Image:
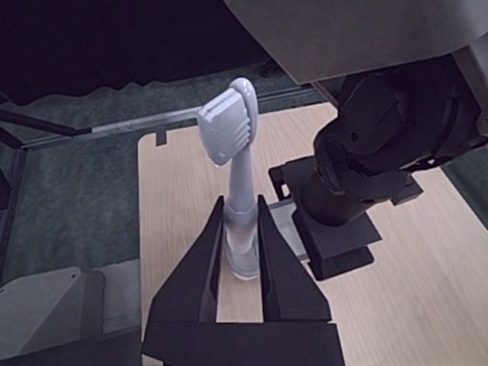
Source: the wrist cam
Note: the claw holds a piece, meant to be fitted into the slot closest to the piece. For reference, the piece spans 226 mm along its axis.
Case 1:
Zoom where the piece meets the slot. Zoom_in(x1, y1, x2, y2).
zoom_in(180, 190, 290, 300)
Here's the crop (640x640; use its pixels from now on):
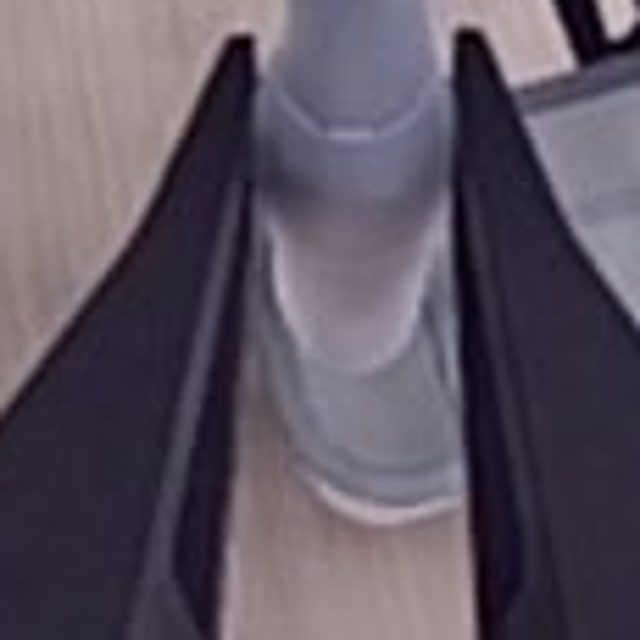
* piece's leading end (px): (352, 312)
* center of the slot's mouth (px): (354, 315)
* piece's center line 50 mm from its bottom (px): (353, 261)
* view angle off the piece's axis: 9.4°
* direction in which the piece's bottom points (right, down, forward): [-0.01, 0.42, 0.91]
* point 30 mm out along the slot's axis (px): (352, 281)
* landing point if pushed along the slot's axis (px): (353, 324)

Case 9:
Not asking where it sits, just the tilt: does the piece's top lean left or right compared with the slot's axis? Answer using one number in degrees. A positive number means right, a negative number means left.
0.7

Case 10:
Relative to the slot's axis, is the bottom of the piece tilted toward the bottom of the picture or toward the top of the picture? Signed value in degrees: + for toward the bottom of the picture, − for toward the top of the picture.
-2.7

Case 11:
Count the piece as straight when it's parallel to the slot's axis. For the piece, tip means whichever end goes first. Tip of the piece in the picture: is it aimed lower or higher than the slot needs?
higher
